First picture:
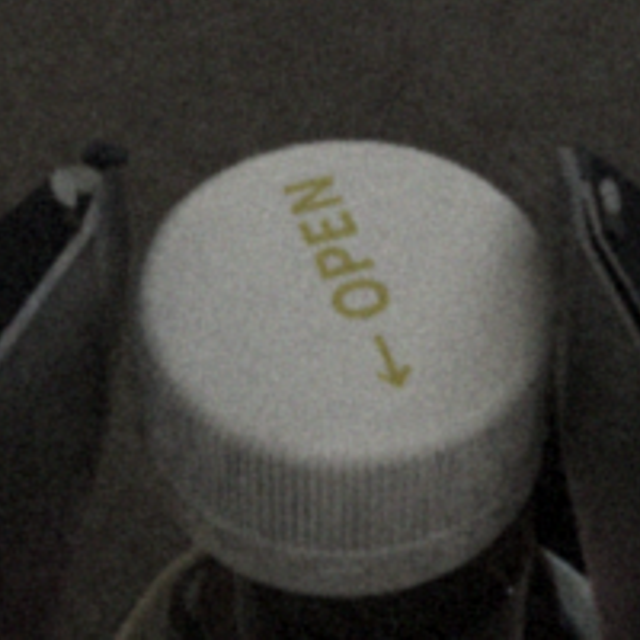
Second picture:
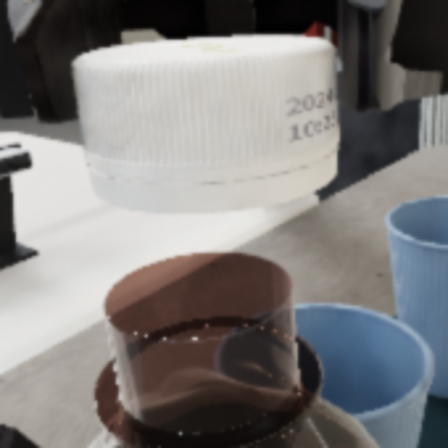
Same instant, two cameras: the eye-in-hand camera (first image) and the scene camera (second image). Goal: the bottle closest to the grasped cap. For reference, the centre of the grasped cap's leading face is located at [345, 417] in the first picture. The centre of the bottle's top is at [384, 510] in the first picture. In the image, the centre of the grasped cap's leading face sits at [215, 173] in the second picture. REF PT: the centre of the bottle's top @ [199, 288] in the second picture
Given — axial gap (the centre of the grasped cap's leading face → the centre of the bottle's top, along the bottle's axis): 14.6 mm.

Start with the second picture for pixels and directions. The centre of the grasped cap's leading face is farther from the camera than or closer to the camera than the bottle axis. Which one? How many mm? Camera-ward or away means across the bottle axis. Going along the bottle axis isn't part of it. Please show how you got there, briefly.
The second picture: bottom at [215, 173], bottle at [199, 288]
The first picture: bottom at [345, 417], bottle at [384, 510]
Let g be the gap along the axis, d the offset away from the second picture's camera, and s the offset to the right in the second picture
s ≈ 3.5 mm
In the second picture it looks 13.9 mm out along the axis: 0.9 g + 0.44 d - 0.01 s = 13.9
In the first picture it looks 6.5 mm out along the axis: 0.57 g - 0.81 d - 0.13 s = 6.5
Solving: g = 14.6 mm, d = 1.7 mm
=> 1.7 mm farther

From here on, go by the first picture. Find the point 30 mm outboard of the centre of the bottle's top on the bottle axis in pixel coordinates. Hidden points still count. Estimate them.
[393, 254]

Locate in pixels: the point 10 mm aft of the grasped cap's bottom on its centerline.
[345, 328]

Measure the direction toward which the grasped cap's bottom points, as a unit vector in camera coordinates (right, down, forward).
[-0.02, 0.80, 0.60]

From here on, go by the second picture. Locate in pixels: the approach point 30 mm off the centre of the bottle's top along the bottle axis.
[172, 47]

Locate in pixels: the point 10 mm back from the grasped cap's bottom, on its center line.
[208, 91]

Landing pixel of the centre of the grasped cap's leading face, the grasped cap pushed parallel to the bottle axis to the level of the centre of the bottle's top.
[225, 279]

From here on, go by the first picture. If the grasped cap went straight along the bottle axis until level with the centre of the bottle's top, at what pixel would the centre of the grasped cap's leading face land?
[343, 534]
